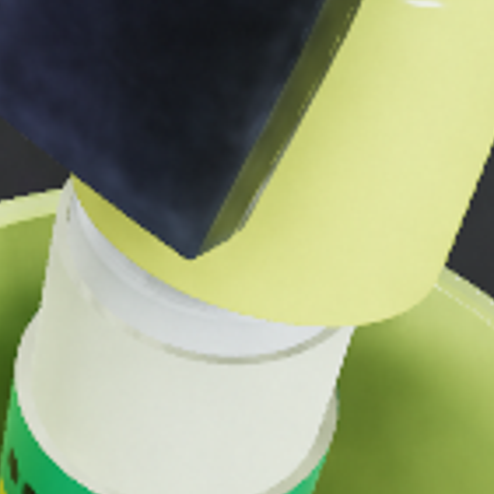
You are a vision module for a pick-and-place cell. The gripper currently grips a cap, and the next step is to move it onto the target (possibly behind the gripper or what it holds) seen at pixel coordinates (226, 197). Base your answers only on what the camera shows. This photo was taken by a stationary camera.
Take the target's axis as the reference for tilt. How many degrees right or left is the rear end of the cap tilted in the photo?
3.5° right.
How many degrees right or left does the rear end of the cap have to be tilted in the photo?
3.5° left.
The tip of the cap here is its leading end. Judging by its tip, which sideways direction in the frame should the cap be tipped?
Right
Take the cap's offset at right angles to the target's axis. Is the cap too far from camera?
No
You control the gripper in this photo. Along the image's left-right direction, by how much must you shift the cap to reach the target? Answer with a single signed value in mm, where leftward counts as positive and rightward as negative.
+2.7 mm
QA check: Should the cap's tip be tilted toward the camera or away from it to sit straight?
The tip should be tilted 14.2° away from the camera.
